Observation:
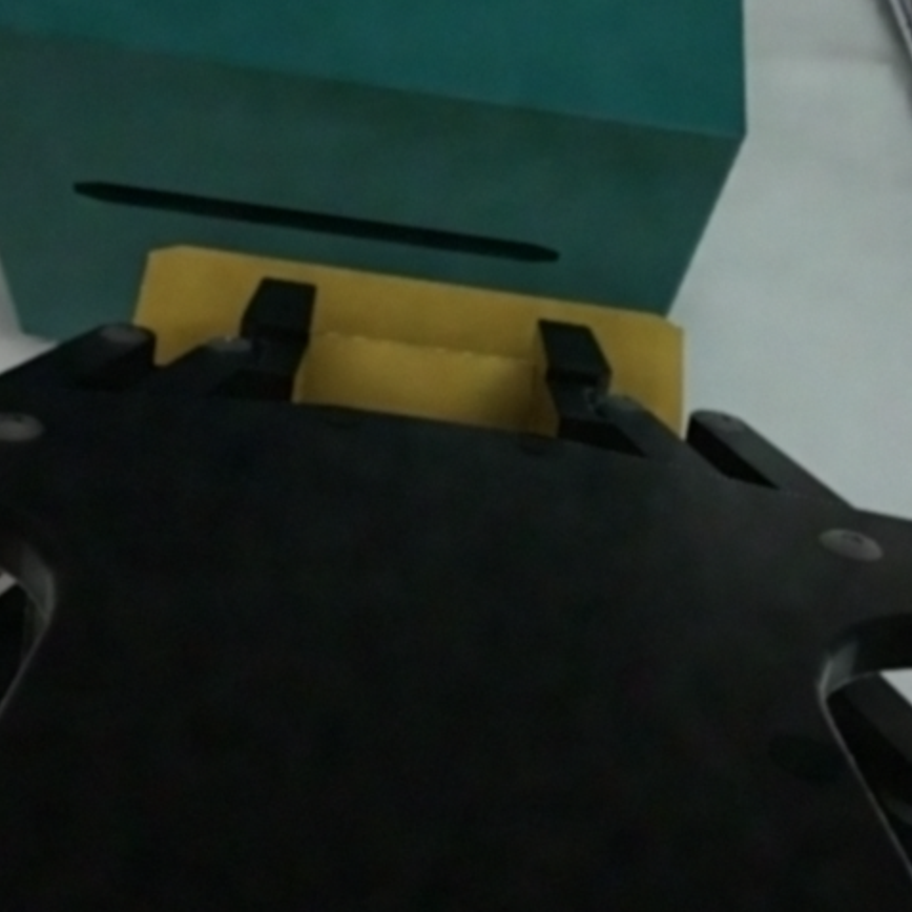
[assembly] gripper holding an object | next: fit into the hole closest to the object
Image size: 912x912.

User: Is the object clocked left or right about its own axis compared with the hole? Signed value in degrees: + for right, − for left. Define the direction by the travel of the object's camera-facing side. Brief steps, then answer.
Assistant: Across its leading end, its midline runs from (154, 247) to (681, 324)
Matched to the hole, that would run from (155, 252) to (683, 320)
So it's rolled about 2° right
Answer: 2

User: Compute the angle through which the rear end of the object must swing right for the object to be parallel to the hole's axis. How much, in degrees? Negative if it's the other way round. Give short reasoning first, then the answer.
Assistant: Leading end at (422, 286)
10 mm back along its center line: (414, 354)
If it were straight, that would be at (413, 350)
The difference has a component of 1.4 px right
At about 7.78 px/mm, that's 1.4 / 7.78 = 0.2 mm
Its rear end leans asin(0.2 / 10) = 1° that way, so its leading end points left
Answer: -1

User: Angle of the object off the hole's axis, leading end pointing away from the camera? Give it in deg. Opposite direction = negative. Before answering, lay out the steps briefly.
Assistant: If it were straight, the object would be seen about 56° from end-on
It's seen about 62° from end-on
Its rear end leans 62 - 56 = 6° away from the camera, so its leading end points toward the camera
Answer: -6

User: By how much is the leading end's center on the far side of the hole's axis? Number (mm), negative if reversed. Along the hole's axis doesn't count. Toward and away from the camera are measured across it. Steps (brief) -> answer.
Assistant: Leading end at (422, 286), hole at (318, 222)
Gap along the axis ≈ 17.6 mm
Pushed straight in, it lands at (436, 183)
Its miss has a component of 58.8 px toward the camera
Scale that way ≈ 4.23 px/mm
Offset = 58.8 / 4.23 = 13.9 mm
Answer: -13.9

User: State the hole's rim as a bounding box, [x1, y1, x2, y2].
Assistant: [71, 177, 561, 266]

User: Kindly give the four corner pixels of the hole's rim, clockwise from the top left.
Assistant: (71, 177), (561, 247), (556, 266), (75, 197)

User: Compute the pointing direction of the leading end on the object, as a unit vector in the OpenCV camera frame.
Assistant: [0.09, -0.88, 0.46]

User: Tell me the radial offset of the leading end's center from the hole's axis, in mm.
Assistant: 21.0 mm
